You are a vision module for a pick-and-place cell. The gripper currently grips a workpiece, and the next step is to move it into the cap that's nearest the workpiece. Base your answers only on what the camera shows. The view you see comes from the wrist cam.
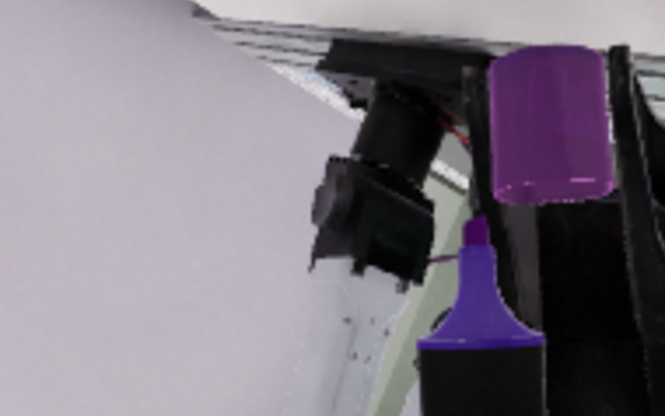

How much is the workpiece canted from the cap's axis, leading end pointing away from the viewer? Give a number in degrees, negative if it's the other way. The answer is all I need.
-10

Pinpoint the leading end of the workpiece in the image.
(475, 215)

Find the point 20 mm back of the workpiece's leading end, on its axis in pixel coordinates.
(479, 309)

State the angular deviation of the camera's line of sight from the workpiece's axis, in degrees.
84

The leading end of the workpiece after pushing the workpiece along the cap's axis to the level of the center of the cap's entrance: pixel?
(473, 186)

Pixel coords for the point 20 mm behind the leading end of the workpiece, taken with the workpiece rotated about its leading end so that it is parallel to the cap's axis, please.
(479, 308)
